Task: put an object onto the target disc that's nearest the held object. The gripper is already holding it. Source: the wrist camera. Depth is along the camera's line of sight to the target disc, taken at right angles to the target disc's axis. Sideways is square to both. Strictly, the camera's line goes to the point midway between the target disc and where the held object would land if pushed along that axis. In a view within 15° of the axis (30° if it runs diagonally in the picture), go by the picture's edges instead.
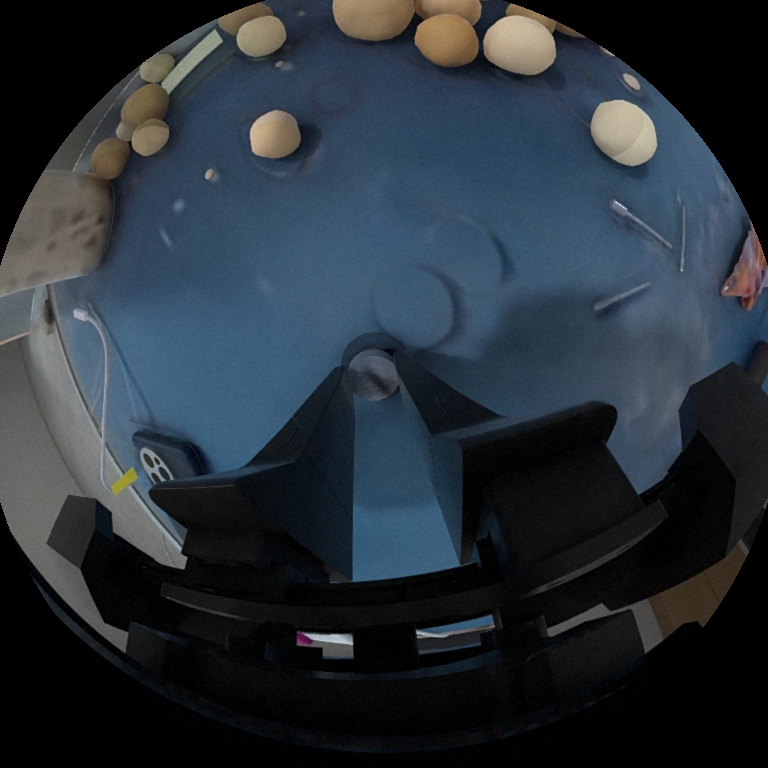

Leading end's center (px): [373, 372]
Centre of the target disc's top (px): [374, 367]
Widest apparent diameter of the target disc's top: 70 px
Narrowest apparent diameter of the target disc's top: 65 px
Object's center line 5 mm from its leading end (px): [373, 378]
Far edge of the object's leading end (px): [361, 390]
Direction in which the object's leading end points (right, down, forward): [-0.06, -0.52, 0.85]
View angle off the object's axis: 29 degrees
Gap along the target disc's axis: 6 mm
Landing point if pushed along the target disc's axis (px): [375, 367]
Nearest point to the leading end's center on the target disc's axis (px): [372, 372]
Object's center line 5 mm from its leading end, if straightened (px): [370, 376]
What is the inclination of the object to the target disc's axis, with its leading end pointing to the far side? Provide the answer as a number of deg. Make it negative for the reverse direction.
-3
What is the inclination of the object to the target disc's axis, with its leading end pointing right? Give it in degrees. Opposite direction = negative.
-16
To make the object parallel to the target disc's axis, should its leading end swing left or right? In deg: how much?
16 degrees right
